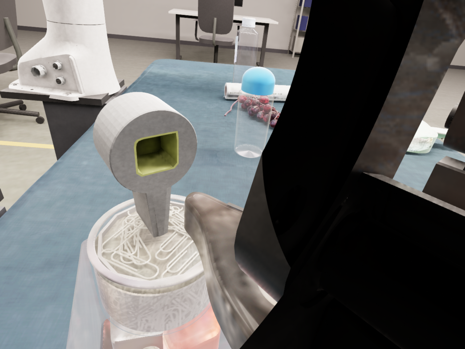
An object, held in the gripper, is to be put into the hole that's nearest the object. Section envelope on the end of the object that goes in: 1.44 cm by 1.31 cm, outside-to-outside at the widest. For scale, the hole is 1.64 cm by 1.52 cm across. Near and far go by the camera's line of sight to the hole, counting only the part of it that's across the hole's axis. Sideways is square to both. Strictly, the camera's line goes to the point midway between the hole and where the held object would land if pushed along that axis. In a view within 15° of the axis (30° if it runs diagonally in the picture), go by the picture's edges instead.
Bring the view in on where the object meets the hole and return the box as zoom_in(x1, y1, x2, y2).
zoom_in(100, 110, 280, 290)
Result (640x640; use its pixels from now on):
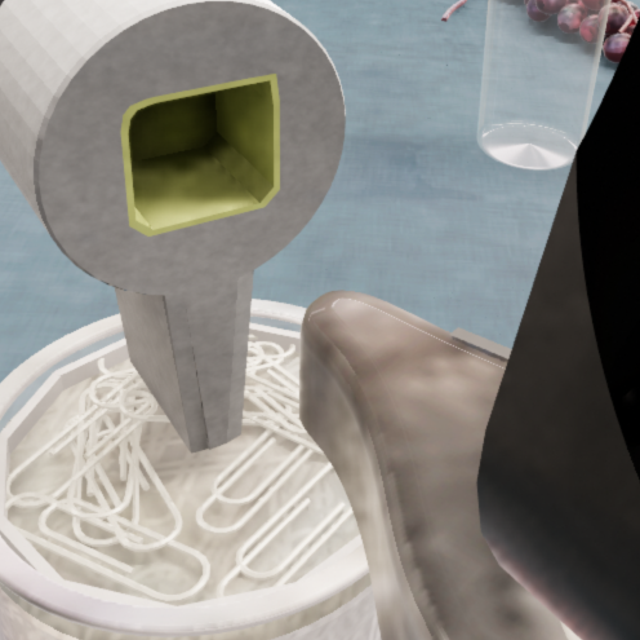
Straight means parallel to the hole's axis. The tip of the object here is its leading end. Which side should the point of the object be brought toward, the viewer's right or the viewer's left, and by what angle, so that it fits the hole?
The viewer's right, 5°
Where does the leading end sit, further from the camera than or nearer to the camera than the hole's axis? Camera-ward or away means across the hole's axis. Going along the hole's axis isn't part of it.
further
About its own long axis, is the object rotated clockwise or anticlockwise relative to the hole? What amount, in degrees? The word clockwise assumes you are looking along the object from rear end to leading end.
1 deg clockwise
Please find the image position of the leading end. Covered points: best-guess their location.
(319, 344)
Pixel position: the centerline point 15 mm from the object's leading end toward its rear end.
(418, 433)
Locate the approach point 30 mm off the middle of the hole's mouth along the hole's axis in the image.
(343, 298)
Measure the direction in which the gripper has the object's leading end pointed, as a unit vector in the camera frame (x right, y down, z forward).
[-0.65, -0.42, 0.63]
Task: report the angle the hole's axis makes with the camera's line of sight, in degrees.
35
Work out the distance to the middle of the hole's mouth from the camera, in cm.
11.7 cm
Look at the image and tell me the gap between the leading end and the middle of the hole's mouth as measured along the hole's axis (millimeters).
28.7
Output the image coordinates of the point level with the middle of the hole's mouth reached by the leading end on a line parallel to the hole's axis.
(193, 203)
